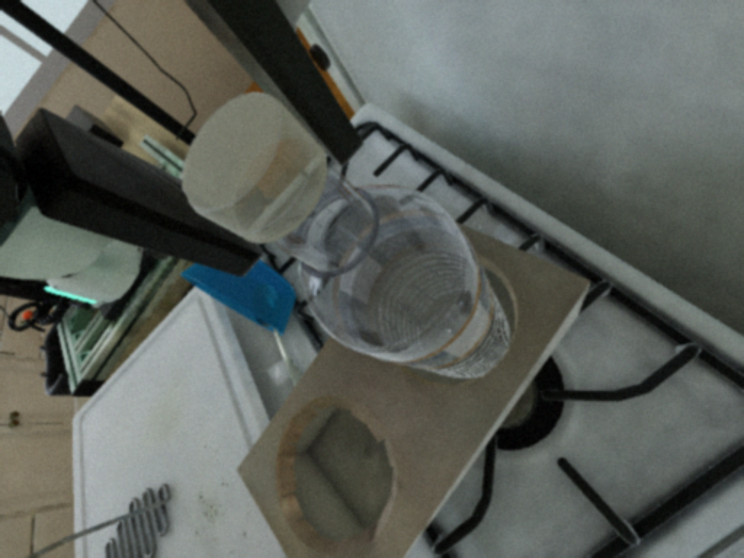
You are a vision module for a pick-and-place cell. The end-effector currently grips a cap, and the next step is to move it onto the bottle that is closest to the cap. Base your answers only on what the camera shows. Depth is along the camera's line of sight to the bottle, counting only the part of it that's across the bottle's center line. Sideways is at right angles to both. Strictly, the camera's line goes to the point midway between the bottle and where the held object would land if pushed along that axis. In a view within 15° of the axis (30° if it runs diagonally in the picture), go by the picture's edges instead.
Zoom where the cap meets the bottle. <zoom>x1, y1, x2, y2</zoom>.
<zoom>170, 110, 370, 310</zoom>
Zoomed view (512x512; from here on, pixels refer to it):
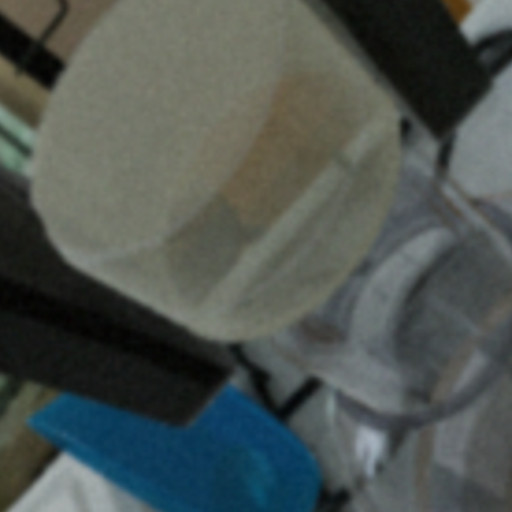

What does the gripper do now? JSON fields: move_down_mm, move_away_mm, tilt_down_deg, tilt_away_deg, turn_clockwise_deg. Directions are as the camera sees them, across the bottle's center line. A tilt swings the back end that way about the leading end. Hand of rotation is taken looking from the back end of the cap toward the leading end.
{"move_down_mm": -0.5, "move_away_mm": -0.7, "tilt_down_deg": -1, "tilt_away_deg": 4, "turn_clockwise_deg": 0}
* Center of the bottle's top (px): [359, 260]
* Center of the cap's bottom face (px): [269, 194]
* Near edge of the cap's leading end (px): [358, 266]
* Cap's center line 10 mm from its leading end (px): [180, 127]
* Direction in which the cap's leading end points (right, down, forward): [0.42, 0.26, 0.87]
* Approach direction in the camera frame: [0.45, 0.31, 0.83]
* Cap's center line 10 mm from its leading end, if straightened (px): [177, 122]
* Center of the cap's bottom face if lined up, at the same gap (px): [276, 193]
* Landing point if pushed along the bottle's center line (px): [352, 260]
